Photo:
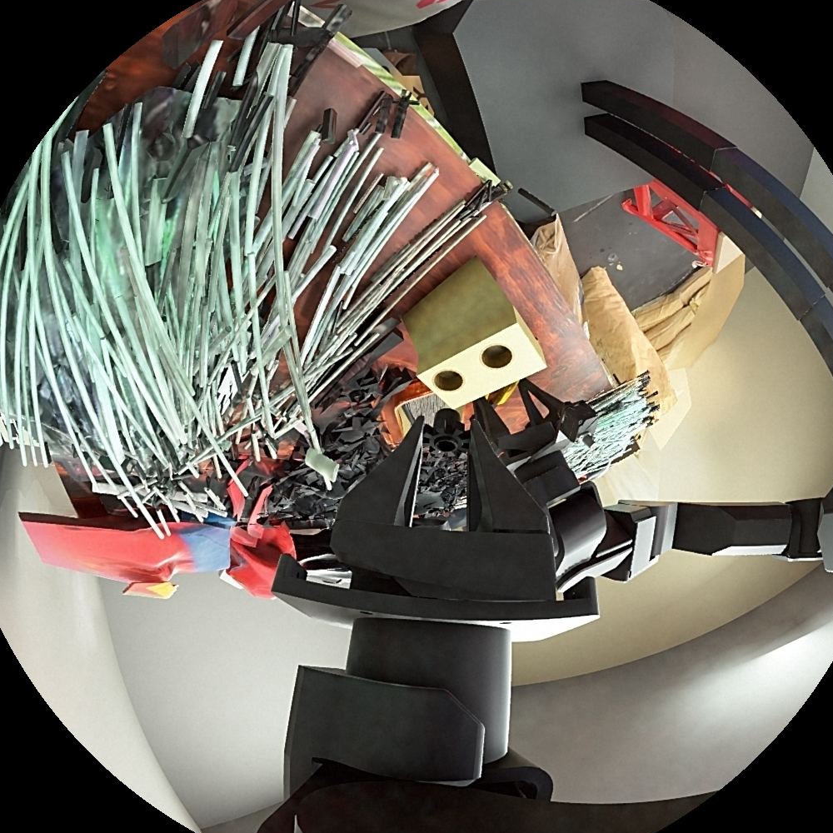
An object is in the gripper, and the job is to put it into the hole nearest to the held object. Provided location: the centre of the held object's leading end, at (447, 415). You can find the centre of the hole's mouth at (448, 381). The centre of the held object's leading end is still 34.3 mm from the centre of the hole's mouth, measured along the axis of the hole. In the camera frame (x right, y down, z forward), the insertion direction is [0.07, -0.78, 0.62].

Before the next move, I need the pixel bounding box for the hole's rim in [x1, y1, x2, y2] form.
[434, 370, 463, 391]
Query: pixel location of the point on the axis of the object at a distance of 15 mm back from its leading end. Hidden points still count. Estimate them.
(446, 438)
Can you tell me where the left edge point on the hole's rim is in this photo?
(433, 380)
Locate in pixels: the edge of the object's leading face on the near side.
(447, 406)
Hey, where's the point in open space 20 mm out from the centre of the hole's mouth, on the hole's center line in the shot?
(447, 405)
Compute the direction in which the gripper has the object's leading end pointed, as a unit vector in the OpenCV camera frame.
[0.09, -0.78, 0.62]
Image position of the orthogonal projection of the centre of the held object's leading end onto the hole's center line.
(447, 425)
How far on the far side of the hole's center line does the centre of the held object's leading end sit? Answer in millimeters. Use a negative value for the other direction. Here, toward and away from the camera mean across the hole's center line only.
-8.5
